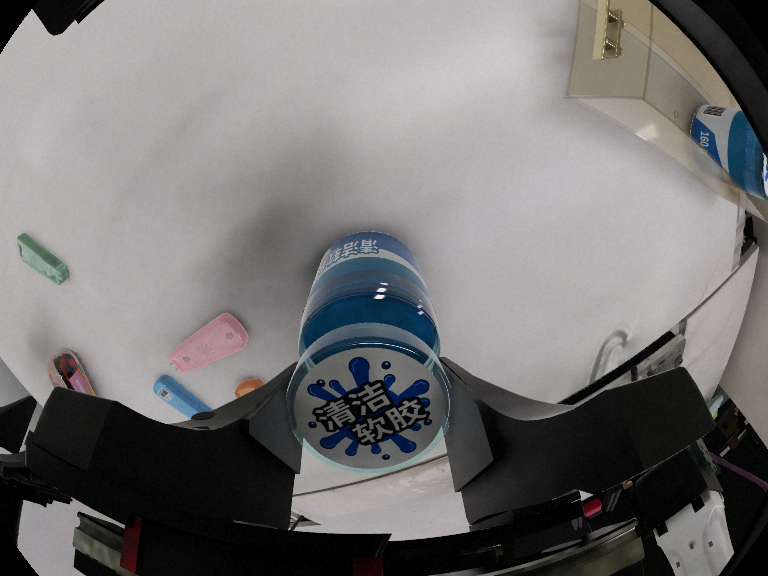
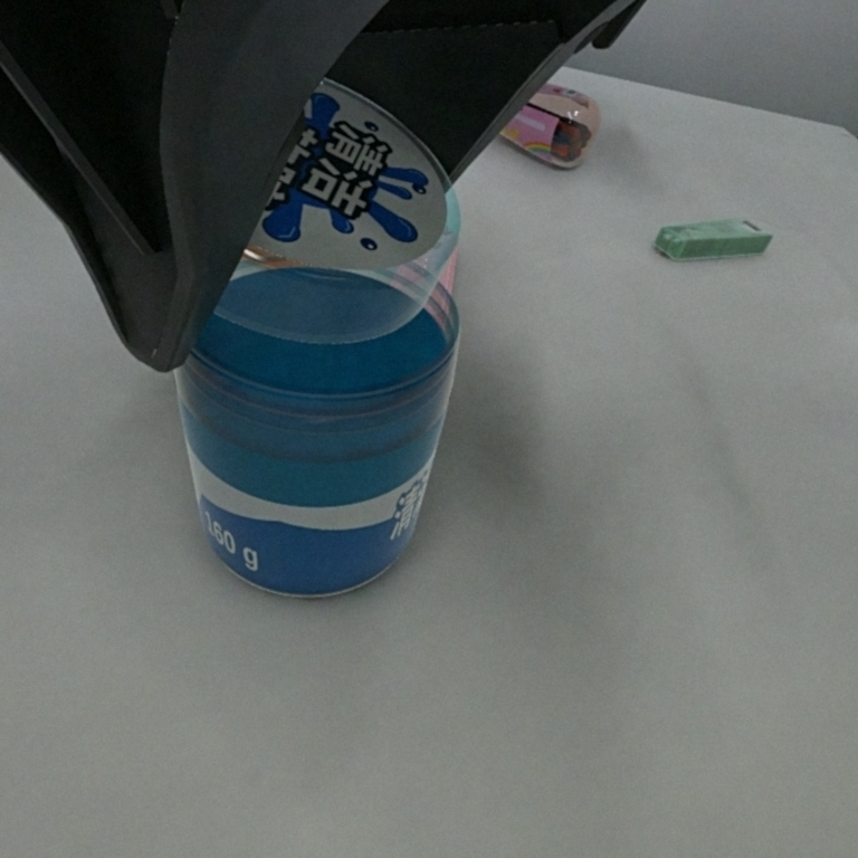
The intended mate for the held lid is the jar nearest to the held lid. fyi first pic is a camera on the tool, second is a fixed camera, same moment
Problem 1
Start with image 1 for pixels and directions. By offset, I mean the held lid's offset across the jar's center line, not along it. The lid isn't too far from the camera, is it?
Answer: Yes, it is.

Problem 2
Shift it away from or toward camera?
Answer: Toward

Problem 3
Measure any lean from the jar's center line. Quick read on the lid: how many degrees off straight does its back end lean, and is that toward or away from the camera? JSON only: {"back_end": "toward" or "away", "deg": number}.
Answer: {"back_end": "toward", "deg": 17}
